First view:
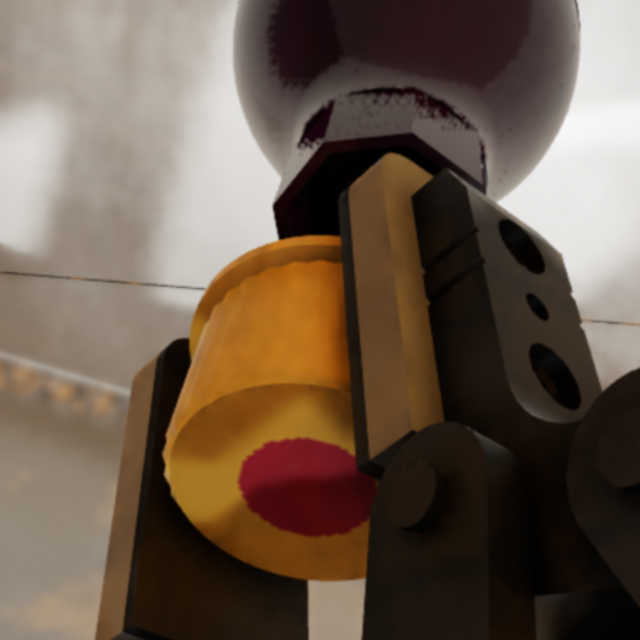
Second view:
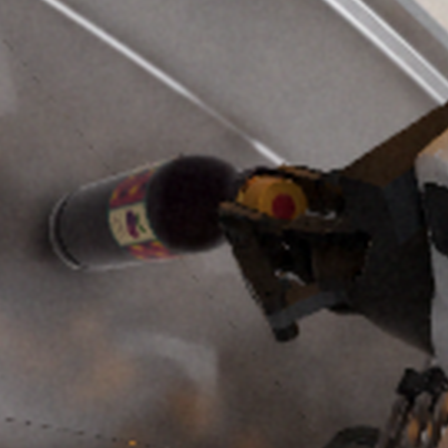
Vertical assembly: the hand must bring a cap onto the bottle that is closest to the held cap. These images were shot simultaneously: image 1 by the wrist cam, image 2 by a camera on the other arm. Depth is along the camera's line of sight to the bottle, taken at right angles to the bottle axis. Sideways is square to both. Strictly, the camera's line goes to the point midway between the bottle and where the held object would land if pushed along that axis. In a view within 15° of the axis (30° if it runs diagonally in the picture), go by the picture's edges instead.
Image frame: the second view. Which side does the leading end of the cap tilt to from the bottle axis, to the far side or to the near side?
far side

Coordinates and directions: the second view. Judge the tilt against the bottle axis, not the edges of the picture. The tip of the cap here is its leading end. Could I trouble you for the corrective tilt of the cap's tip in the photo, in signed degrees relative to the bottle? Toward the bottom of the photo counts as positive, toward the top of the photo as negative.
+7°

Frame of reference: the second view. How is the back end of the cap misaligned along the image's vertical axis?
Tilted down

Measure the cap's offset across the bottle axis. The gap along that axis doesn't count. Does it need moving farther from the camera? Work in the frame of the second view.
Yes.

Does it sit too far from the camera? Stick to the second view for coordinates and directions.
No.

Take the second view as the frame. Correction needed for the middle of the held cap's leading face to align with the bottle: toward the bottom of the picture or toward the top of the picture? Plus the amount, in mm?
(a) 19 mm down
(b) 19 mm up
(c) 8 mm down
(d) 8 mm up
d

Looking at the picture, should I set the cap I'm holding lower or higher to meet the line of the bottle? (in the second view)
higher
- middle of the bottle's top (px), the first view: (382, 235)
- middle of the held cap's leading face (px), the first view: (334, 353)
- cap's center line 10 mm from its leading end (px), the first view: (322, 416)
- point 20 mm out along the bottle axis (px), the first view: (371, 325)
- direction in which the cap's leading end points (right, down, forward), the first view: [0.11, -0.53, 0.84]
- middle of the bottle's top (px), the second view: (266, 189)
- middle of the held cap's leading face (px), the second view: (263, 205)
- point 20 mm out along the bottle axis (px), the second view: (288, 185)
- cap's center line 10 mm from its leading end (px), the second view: (273, 206)
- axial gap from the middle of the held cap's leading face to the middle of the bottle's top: 7 mm
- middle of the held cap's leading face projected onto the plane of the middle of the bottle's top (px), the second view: (255, 207)
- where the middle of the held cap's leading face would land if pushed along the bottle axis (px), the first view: (340, 319)

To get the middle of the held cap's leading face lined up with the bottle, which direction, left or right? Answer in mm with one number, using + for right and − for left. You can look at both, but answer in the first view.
3

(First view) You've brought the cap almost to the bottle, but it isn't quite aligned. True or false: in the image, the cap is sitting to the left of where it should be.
True
